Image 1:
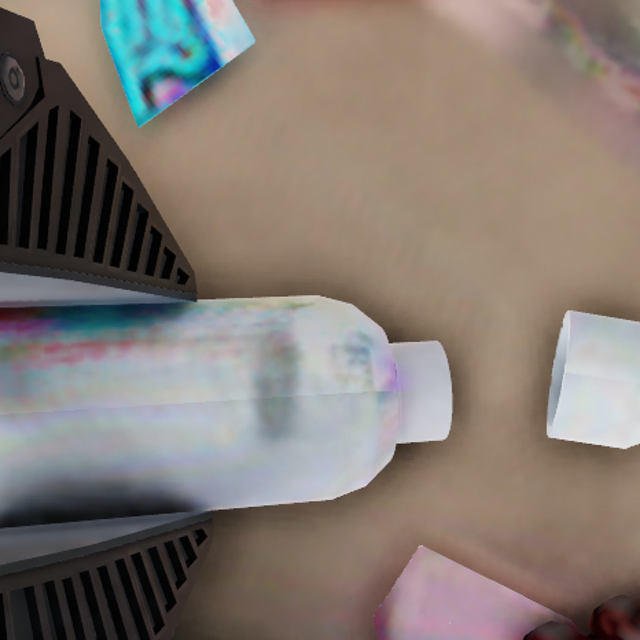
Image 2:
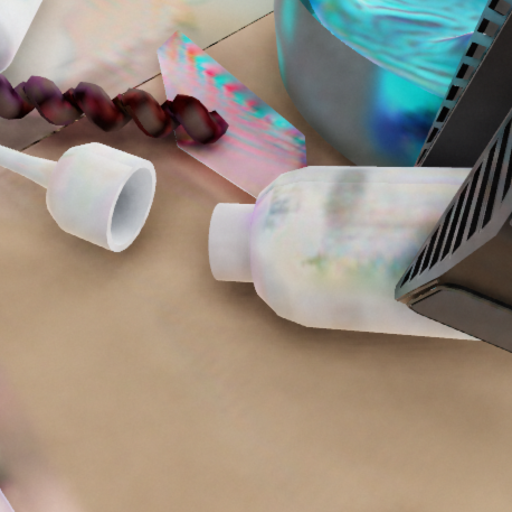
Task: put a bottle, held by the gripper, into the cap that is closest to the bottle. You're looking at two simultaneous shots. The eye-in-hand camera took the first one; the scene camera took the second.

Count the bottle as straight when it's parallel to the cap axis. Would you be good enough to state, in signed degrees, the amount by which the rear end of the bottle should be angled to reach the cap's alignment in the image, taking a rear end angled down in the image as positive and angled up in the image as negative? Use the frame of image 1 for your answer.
-12°
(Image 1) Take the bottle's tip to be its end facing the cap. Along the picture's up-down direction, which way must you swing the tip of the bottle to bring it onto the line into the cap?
Downward
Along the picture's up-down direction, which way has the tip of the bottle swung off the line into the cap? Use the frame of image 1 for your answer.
Upward
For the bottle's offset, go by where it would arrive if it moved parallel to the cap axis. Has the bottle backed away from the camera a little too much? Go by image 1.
Yes
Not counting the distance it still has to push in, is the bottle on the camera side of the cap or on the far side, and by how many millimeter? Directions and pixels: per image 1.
On the far side, 5.2 mm.
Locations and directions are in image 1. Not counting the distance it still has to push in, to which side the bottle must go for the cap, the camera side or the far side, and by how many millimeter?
To the camera side, 5.2 mm.
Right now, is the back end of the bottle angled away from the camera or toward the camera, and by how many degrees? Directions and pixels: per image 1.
Toward the camera, 13 degrees
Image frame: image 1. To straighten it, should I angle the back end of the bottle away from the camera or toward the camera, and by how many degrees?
Away from the camera, 13 degrees
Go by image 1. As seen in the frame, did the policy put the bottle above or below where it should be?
Below
